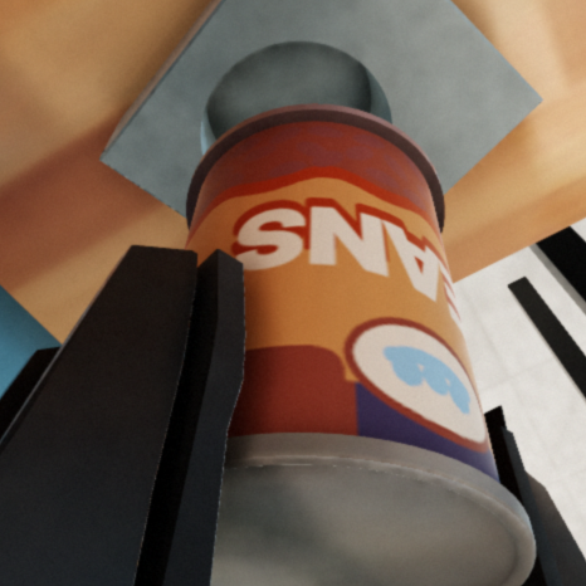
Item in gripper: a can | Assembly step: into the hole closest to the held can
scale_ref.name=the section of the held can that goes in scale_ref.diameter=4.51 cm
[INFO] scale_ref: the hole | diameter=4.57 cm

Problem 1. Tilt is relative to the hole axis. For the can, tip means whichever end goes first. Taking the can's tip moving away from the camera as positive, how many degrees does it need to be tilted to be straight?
8.9°

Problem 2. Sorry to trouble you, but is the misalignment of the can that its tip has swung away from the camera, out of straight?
No

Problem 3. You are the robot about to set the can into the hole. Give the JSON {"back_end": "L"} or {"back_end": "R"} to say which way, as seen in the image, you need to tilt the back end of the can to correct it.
{"back_end": "R"}

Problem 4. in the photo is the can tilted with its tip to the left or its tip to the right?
right

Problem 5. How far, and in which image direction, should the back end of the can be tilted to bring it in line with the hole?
8.7° to the right
